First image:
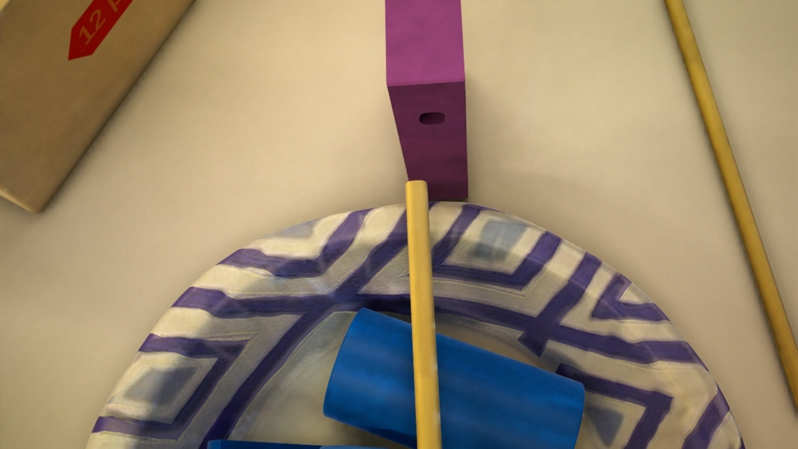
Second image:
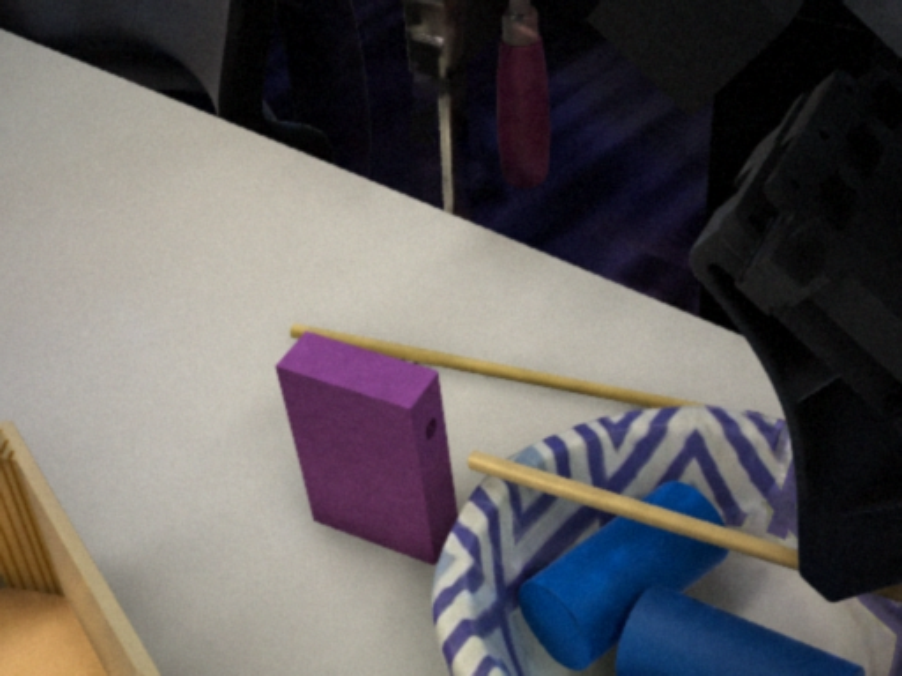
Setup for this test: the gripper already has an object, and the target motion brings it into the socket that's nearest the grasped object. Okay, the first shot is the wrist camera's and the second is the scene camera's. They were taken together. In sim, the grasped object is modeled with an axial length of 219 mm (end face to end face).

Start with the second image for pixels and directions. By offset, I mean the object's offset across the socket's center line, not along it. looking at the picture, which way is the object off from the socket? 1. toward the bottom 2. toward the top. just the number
1
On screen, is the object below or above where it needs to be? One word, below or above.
below
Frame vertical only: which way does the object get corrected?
Toward the top
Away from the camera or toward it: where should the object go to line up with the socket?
Away from it
